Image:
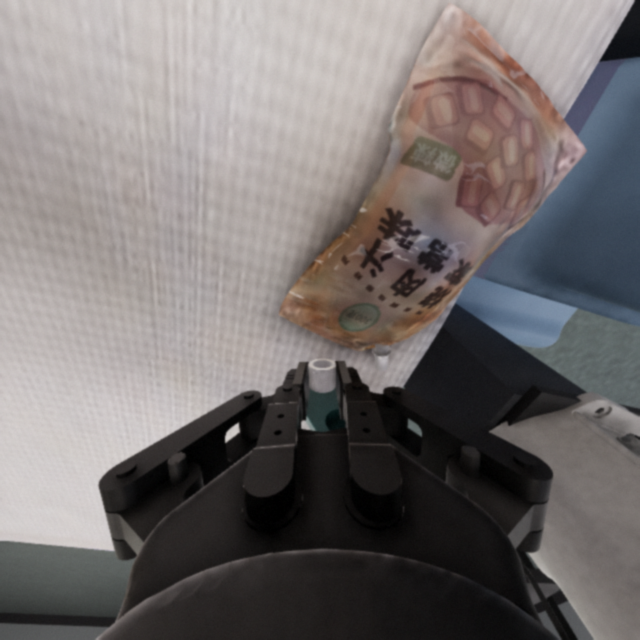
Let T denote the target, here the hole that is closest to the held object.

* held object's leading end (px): [322, 386]
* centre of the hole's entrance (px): [338, 420]
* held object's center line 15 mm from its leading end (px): [322, 366]
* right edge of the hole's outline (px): [351, 418]
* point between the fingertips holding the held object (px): [322, 378]
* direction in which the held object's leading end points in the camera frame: [0.00, 0.98, 0.21]
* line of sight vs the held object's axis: 61°
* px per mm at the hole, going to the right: 1.3
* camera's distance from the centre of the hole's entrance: 17.9 cm
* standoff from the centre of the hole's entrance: 31 mm
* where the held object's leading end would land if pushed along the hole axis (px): [327, 416]

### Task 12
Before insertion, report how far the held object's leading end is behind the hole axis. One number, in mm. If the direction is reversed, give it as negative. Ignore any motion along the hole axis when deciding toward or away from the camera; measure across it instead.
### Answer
5

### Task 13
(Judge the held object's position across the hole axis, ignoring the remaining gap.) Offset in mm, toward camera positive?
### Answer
-5 mm

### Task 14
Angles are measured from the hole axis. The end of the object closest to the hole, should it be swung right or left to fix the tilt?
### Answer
It should be swung right.

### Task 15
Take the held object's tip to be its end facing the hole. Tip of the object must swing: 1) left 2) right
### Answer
2

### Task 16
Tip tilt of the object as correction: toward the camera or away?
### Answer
As correction, the tip should be tilted 14° away from the camera.

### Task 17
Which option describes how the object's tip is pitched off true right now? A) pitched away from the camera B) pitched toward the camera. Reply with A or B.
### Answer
B

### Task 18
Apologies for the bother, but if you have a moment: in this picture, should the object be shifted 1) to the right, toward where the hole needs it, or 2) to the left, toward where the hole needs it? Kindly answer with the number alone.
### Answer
1
